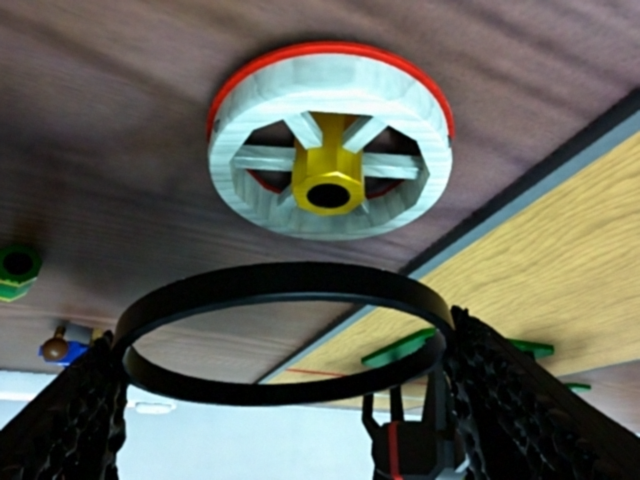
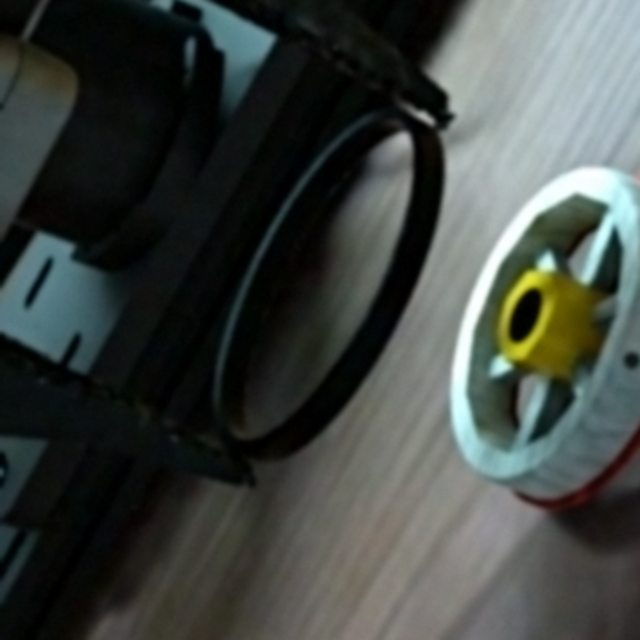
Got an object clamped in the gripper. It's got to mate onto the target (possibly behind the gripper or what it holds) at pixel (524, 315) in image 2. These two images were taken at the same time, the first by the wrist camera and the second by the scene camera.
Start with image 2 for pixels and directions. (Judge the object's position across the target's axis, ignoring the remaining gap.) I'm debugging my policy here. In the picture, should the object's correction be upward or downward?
Upward
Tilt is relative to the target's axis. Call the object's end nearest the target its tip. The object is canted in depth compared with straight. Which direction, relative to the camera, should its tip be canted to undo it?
Away from the camera
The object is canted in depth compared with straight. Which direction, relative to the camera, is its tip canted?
Toward the camera
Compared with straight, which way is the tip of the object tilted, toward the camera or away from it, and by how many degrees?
Toward the camera, 5.0°
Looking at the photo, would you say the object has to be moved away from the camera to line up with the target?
Yes
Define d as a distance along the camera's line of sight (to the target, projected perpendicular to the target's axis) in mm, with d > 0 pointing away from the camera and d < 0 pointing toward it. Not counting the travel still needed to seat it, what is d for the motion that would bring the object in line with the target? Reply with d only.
2
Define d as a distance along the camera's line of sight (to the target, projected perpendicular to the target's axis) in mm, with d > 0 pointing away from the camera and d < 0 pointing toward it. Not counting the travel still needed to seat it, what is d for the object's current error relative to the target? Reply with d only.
-2
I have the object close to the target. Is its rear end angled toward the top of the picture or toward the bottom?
Top
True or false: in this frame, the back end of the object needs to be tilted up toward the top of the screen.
False
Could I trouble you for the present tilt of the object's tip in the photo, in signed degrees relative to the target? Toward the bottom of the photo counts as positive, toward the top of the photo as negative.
+5.5°
